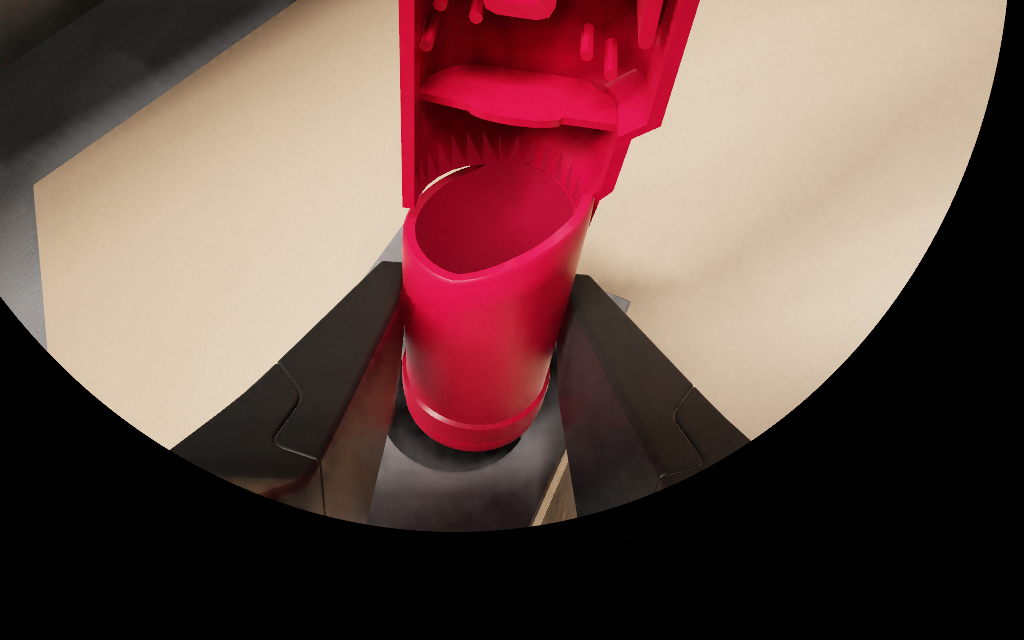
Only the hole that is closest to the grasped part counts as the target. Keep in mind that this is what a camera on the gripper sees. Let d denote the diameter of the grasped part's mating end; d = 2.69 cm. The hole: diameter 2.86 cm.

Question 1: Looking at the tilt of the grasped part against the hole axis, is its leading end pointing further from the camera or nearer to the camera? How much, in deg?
0°
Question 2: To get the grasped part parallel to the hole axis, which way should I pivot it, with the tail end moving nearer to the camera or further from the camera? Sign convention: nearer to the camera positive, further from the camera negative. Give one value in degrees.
0
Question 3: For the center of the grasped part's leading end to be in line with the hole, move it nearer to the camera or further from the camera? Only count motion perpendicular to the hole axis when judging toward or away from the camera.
nearer
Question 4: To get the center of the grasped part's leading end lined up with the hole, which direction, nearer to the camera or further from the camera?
nearer
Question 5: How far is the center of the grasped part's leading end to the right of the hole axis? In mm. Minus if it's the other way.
3
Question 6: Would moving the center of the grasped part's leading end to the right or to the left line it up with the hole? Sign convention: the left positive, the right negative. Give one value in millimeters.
3
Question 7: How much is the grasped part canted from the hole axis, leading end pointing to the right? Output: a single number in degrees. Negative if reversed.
-1
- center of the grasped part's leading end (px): (473, 391)
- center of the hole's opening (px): (456, 402)
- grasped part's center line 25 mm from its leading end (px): (483, 314)
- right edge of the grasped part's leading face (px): (540, 395)
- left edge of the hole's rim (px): (380, 398)
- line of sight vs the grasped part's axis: 31°
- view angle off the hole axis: 29°
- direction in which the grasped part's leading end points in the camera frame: [-0.10, 0.59, 0.80]
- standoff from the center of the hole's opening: 1 mm
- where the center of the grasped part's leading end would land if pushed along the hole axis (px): (473, 392)
